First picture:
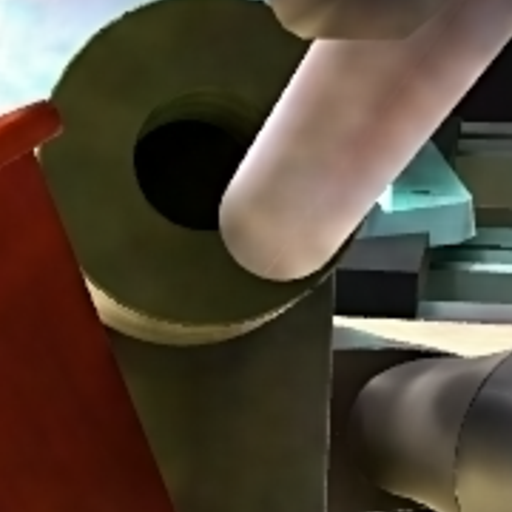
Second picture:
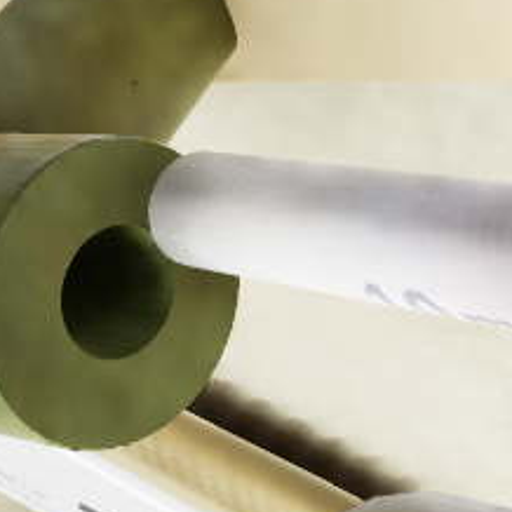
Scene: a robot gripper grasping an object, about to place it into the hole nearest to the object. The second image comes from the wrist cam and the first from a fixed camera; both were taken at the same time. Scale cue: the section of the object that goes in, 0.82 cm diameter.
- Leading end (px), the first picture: (280, 220)
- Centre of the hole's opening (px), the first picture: (206, 158)
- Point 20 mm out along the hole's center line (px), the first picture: (227, 126)
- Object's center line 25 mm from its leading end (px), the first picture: (335, 141)
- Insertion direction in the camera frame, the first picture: [0.08, 0.03, 1.00]
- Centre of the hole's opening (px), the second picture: (119, 291)
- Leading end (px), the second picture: (196, 207)
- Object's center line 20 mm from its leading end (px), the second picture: (363, 232)
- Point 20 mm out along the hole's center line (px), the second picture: (298, 313)
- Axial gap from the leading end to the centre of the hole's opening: 7.6 mm
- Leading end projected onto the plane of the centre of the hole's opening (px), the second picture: (132, 203)
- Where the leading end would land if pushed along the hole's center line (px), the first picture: (270, 229)

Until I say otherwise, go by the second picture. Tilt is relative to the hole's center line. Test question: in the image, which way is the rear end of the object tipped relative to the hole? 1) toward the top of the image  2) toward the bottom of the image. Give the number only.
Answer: 2

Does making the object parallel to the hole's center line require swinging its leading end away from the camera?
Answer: No
